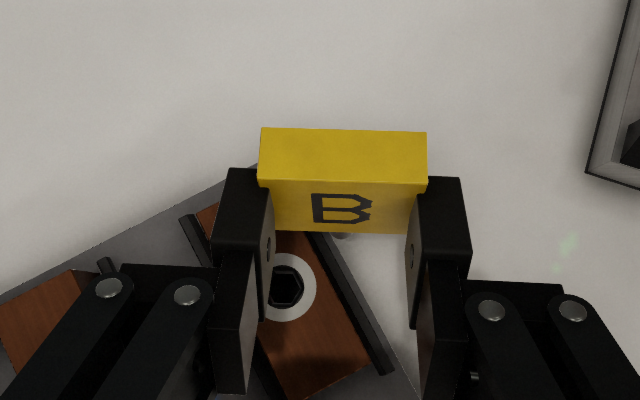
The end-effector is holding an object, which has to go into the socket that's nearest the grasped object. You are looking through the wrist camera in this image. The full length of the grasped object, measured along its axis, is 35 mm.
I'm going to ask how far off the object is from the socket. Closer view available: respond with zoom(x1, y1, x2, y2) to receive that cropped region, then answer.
zoom(190, 120, 410, 340)
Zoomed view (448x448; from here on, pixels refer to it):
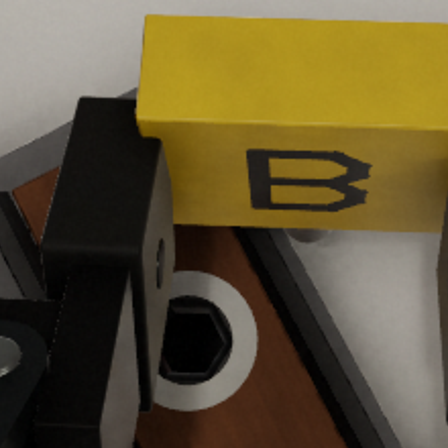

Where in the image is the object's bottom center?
[307, 222]

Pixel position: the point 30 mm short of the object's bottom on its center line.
[310, 97]

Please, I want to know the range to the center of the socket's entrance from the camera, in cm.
13.2 cm

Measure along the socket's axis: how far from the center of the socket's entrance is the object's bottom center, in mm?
Can't tell exactly when looking along the axis: probably 0 to 11 mm. A look from the side would help.

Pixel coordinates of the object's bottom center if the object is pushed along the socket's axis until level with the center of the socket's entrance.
[305, 226]

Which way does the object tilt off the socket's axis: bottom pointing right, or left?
Right

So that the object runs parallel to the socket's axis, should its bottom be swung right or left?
Left

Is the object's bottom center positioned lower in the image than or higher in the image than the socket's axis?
Higher

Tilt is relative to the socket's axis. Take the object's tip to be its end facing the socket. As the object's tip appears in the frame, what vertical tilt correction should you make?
Tip tilted up

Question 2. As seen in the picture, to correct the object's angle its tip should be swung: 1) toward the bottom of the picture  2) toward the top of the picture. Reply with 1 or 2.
2
